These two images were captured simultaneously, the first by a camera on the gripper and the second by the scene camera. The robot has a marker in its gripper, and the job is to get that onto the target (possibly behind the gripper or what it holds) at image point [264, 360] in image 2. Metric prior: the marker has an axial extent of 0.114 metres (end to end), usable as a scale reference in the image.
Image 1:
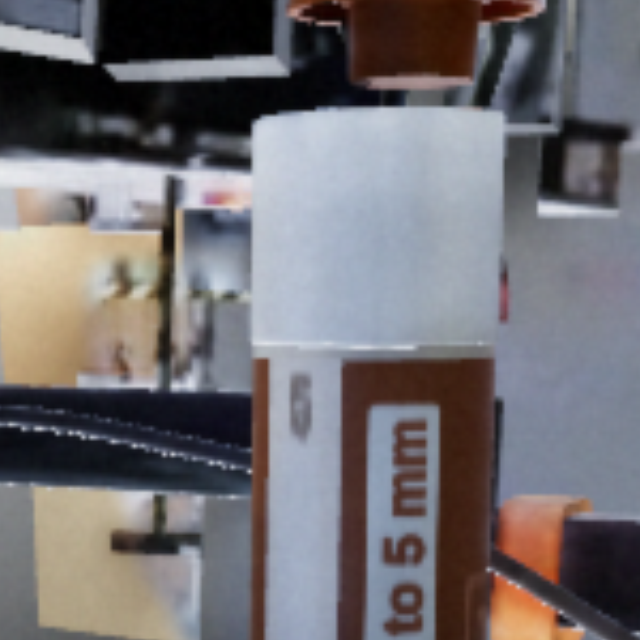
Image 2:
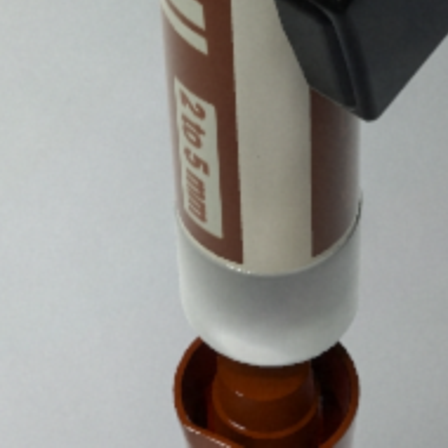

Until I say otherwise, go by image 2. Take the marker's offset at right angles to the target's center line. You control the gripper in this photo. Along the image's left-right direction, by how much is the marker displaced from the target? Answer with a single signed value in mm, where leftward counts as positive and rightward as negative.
-1.0 mm

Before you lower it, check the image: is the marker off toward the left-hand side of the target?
No

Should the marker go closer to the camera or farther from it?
Closer
